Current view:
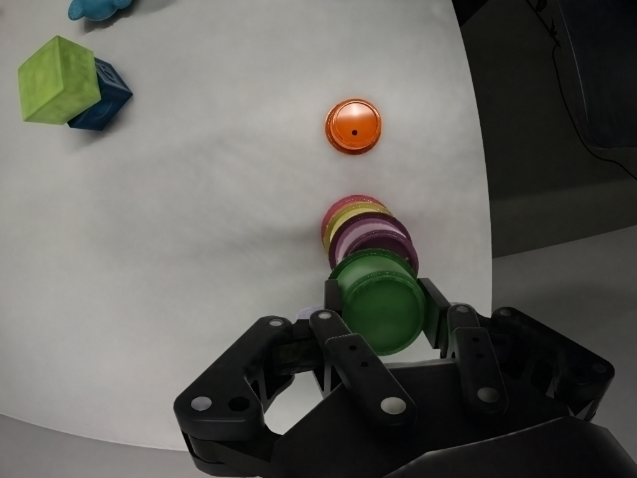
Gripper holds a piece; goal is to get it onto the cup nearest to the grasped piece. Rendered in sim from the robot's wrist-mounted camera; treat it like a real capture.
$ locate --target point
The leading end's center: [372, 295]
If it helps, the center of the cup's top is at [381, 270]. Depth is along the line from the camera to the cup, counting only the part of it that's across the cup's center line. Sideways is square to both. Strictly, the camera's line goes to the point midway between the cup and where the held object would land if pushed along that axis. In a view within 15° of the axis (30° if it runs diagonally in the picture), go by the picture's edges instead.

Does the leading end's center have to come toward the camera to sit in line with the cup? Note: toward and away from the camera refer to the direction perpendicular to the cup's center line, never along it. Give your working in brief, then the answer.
Leading end at [372, 295], cup at [381, 270]
Gap along the axis ≈ 5.7 mm
Pushed straight on, it lands at [370, 291]
Its miss has a component of 14.3 px away from the camera
Scale that way ≈ 1.59 px/mm
Offset = 14.3 / 1.59 = 9.0 mm
Answer: yes
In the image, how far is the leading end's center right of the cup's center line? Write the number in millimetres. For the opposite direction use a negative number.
-10.9
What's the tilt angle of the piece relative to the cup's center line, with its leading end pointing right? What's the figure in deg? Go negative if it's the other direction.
-3
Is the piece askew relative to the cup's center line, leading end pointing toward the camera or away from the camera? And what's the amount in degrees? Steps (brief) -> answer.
If it were straight, the piece would be seen about 24° from end-on
It's seen about 19° from end-on
Its tail end leans 24 - 19 = 5° toward the camera, so its leading end points away from the camera
Answer: away, 5 degrees
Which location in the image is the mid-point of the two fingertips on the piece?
[376, 294]
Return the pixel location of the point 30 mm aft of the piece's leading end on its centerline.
[381, 312]
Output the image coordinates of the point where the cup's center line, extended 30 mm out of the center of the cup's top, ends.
[391, 288]
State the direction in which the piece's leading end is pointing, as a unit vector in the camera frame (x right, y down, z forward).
[0.00, -0.11, 0.99]
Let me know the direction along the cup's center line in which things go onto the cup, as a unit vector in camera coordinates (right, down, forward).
[0.01, -0.21, 0.98]
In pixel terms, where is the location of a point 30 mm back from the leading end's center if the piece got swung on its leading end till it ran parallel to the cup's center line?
[381, 317]
